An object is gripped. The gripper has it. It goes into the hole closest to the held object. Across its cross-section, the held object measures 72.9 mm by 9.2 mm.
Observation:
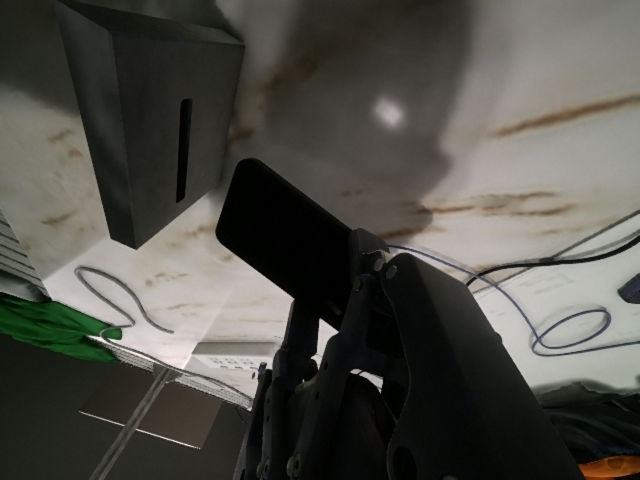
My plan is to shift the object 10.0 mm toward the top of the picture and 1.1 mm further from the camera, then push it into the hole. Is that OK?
Not yet. Swing the object's back end 9 degrees toward the top of the picture and 9 degrees further from the camera, pivoting on its leading end. Roll it 4 degrees anticlockwise, as seen from its back end. Then make that move, and slide it straight in.
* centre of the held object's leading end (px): (228, 199)
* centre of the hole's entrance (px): (183, 158)
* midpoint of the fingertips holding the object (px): (333, 266)
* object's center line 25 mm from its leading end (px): (258, 222)
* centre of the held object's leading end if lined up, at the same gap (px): (235, 186)
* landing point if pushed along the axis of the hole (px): (175, 171)
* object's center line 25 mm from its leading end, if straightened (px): (262, 217)
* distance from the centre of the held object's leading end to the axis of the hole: 10.1 mm
